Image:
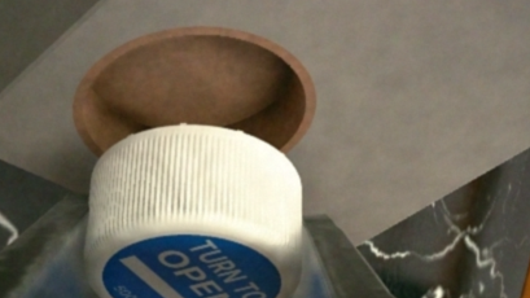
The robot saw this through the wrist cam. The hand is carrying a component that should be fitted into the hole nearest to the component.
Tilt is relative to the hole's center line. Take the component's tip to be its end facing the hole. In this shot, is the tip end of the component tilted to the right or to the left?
It's tilted to the right.

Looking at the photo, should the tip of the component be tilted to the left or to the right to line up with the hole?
To the left.

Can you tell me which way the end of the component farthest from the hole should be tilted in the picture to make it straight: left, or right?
Right

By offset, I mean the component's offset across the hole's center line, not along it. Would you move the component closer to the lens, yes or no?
Yes

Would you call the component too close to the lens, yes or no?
No

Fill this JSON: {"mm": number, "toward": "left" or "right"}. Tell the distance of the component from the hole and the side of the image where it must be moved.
{"mm": 0.6, "toward": "right"}
